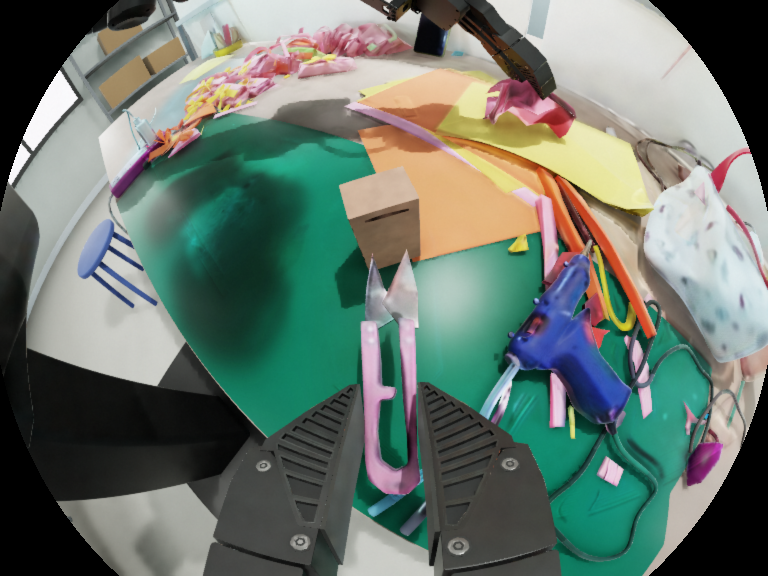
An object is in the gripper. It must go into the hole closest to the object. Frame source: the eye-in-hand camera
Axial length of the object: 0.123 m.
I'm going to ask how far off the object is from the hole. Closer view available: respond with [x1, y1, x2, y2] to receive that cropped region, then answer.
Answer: [250, 180, 560, 490]
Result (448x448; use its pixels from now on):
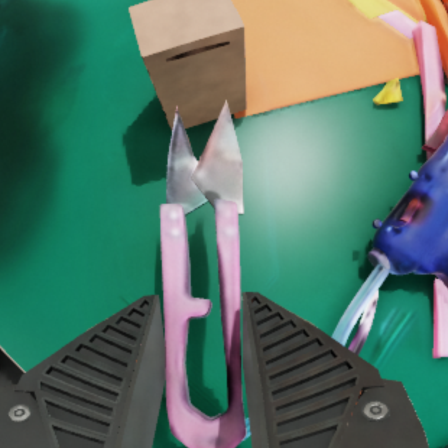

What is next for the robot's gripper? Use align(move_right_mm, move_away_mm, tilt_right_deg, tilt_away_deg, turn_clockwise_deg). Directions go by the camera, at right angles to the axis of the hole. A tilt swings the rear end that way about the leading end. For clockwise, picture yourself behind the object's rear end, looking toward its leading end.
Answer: align(6.1, -1.0, 13, 8, 0)

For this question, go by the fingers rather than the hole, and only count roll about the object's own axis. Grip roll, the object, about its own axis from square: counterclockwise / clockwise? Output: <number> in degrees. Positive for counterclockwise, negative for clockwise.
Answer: 6

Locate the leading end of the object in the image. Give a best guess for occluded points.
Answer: (201, 103)

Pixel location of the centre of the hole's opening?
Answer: (198, 50)

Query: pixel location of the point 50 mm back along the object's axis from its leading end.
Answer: (206, 226)

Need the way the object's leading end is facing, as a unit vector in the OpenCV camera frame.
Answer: [-0.02, -0.87, 0.50]

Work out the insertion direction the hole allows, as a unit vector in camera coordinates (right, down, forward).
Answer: [-0.28, -0.87, 0.41]

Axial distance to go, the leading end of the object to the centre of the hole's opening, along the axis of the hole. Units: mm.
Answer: 24.4 mm

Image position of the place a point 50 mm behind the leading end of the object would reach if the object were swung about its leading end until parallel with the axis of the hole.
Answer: (243, 224)

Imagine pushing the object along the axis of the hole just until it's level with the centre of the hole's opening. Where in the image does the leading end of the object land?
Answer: (185, 57)
